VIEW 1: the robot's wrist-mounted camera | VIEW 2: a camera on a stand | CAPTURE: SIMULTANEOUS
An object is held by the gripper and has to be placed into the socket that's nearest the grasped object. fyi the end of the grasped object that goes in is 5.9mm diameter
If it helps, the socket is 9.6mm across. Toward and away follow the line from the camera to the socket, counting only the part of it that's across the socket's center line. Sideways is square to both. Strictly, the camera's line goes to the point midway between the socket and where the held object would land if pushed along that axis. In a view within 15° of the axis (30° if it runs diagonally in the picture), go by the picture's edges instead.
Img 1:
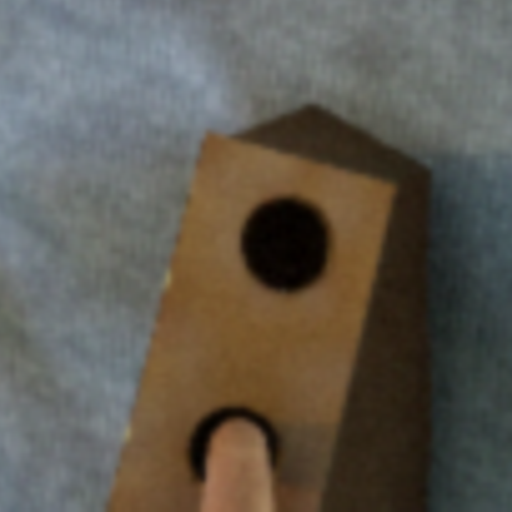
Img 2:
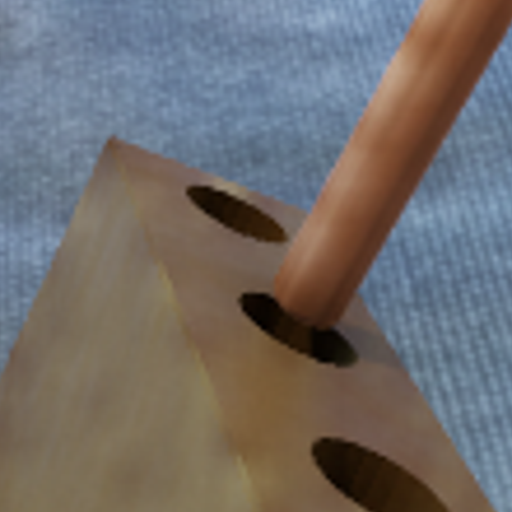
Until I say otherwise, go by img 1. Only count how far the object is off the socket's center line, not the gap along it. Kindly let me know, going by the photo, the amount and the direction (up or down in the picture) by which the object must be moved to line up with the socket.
Down, 1.0 mm
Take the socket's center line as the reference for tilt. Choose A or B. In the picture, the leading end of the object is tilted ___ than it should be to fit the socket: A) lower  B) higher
B
